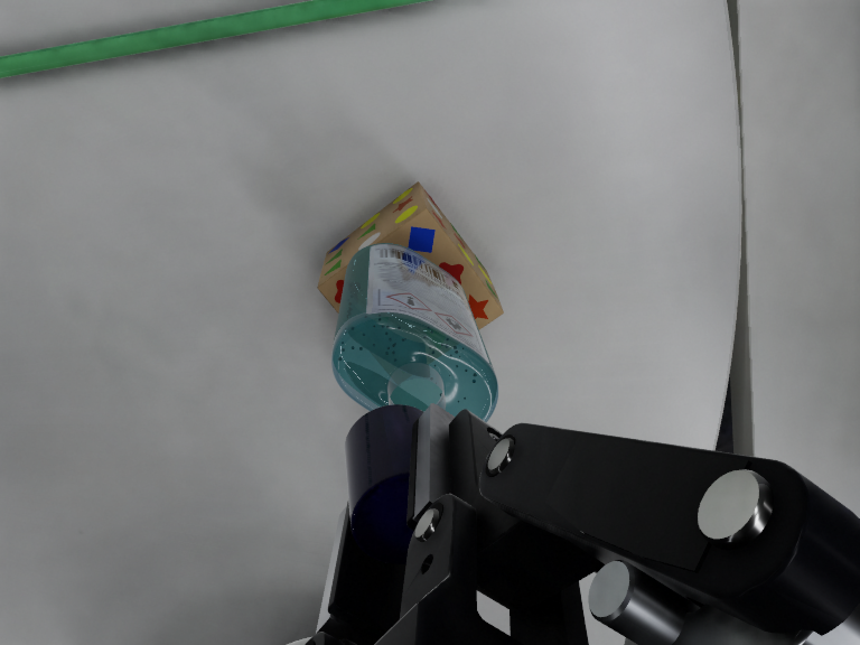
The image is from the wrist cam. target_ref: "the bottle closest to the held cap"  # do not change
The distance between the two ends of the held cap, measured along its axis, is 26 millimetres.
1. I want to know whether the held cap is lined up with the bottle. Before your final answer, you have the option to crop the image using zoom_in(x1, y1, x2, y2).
zoom_in(300, 320, 540, 560)
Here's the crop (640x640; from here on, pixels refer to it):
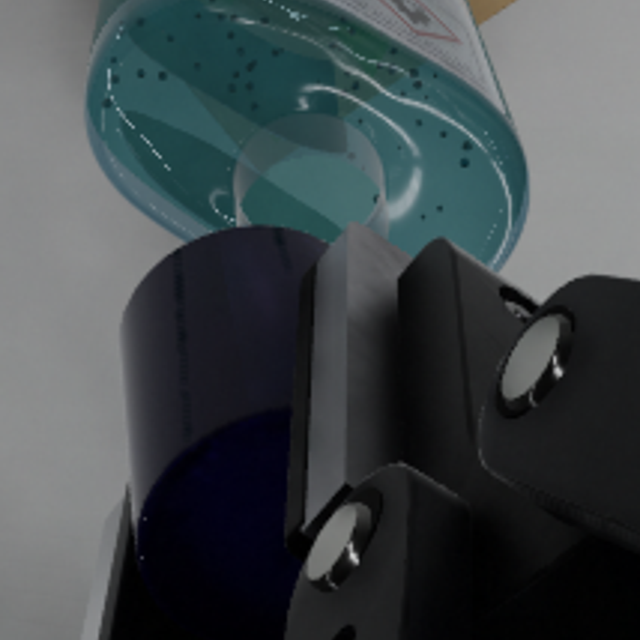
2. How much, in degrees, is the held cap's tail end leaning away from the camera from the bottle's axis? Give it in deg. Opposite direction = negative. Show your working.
If it were straight, the held cap would be seen about 30° from end-on
It's seen about 36° from end-on
Its tail end leans 36 - 30 = 6° away from the camera, so its leading end points toward the camera
Answer: +6
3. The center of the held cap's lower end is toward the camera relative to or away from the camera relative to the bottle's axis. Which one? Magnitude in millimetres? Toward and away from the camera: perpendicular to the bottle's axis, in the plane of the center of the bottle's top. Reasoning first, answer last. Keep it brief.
Leading end at (248, 334), bottle at (306, 184)
Gap along the axis ≈ 32.3 mm
Pushed straight on, it lands at (242, 173)
Its miss has a component of 15.4 px toward the camera
Scale that way ≈ 8.85 px/mm
Offset = 15.4 / 8.85 = 1.7 mm
Answer: toward, 1.7 mm
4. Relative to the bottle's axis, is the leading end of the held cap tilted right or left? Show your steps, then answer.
Leading end at (248, 334)
20 mm back along its center line: (279, 483)
If it were straight, that would be at (253, 466)
The difference has a component of 24.5 px right
At about 13.02 px/mm, that's 24.5 / 13.02 = 1.9 mm
Its tail end leans asin(1.9 / 20) = 5° that way, so its leading end points left
Answer: left
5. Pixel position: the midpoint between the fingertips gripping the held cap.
(324, 420)
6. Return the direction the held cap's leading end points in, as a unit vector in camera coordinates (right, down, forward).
[-0.16, -0.42, 0.89]
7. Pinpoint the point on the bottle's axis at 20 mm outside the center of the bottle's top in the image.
(316, 277)
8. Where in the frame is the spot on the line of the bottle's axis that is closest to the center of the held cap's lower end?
(323, 345)
